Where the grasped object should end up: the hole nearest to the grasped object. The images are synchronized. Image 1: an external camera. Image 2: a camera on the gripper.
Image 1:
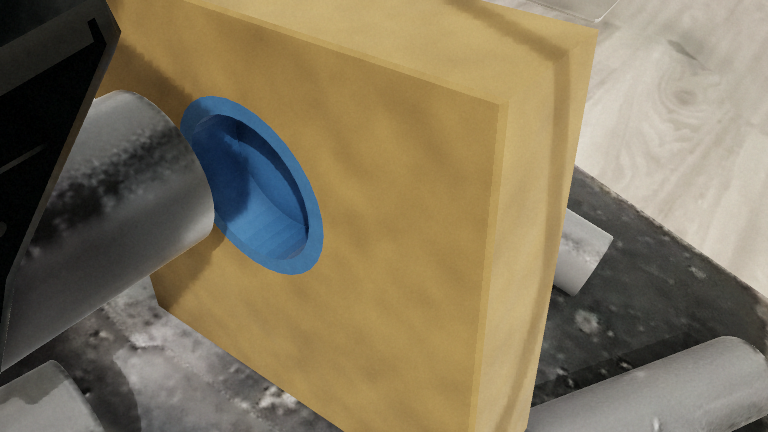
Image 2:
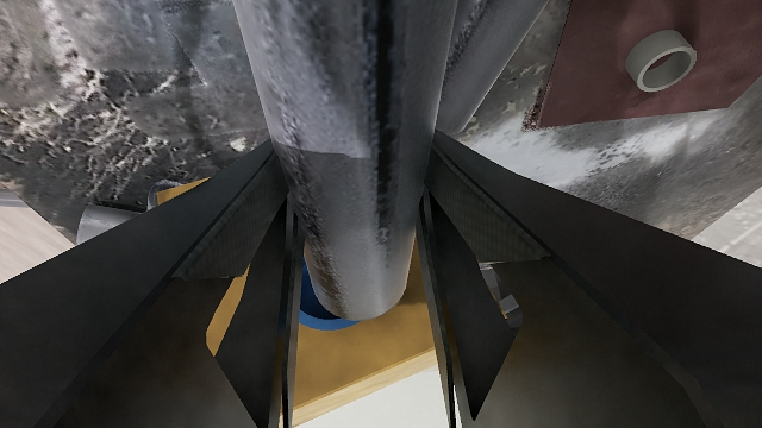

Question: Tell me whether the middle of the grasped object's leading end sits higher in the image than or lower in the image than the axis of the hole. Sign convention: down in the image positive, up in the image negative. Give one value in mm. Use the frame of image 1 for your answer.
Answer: -13
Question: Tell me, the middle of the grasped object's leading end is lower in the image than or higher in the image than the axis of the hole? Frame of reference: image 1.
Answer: higher
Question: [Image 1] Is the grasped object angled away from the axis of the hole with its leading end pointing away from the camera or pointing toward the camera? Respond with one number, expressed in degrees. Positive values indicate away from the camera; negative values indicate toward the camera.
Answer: -1
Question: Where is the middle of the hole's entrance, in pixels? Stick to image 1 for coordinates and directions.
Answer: (247, 190)
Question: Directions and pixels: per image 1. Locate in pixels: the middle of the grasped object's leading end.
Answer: (158, 167)
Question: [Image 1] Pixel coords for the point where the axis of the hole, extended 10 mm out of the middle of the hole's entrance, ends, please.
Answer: (210, 214)
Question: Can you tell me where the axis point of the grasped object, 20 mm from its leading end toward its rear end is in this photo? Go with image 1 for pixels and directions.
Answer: (63, 220)
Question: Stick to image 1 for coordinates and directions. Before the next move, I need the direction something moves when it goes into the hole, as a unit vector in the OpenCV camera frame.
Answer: [0.61, -0.50, 0.62]
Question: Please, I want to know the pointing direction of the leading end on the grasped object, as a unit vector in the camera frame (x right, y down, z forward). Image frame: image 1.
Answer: [0.62, -0.49, 0.61]
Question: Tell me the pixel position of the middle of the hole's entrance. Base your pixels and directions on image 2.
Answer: (332, 275)
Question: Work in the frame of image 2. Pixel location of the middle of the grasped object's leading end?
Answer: (359, 275)
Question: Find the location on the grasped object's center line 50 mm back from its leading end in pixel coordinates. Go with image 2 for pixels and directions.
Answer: (355, 181)
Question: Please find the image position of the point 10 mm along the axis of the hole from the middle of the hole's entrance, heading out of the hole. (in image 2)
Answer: (329, 263)
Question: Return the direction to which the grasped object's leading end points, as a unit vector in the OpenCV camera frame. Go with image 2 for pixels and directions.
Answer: [-0.02, 0.56, 0.83]
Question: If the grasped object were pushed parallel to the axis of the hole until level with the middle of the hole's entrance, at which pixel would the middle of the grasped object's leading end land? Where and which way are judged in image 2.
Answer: (361, 291)
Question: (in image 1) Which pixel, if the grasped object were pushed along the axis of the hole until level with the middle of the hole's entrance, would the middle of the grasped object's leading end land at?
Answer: (214, 136)
